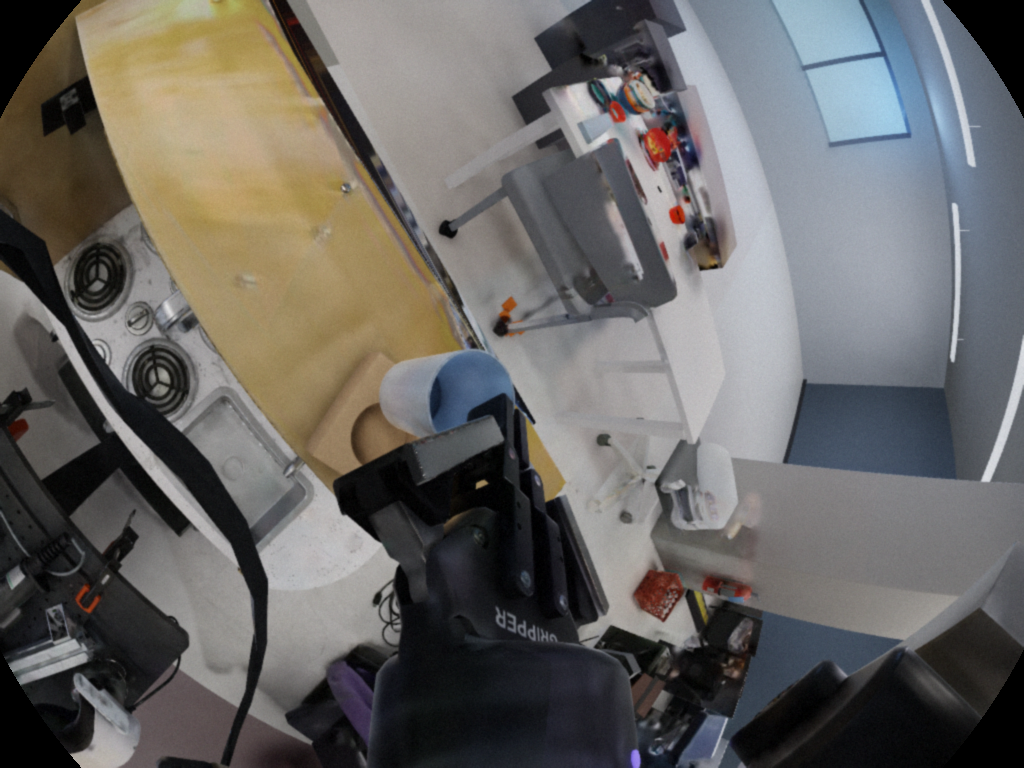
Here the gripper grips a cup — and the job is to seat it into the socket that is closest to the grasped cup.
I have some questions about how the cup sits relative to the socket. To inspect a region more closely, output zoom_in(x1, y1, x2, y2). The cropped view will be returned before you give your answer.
zoom_in(310, 270, 540, 500)
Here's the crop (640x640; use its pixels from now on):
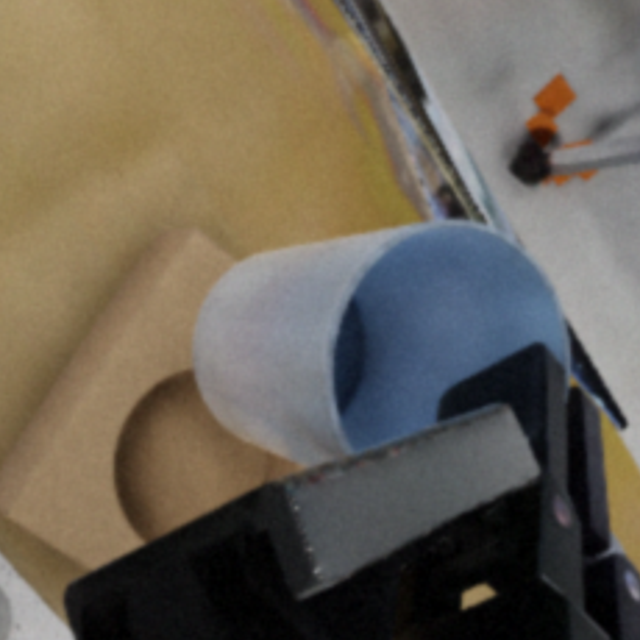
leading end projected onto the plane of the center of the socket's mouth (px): (229, 342)
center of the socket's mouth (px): (207, 466)
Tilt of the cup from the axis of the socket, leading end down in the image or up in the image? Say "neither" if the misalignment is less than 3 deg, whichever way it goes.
neither
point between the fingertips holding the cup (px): (529, 392)
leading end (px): (281, 349)
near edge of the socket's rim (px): (116, 445)
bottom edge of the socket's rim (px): (185, 563)
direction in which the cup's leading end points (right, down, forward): [-0.65, -0.02, 0.76]
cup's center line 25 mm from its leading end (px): (338, 355)
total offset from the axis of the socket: 29.3 mm
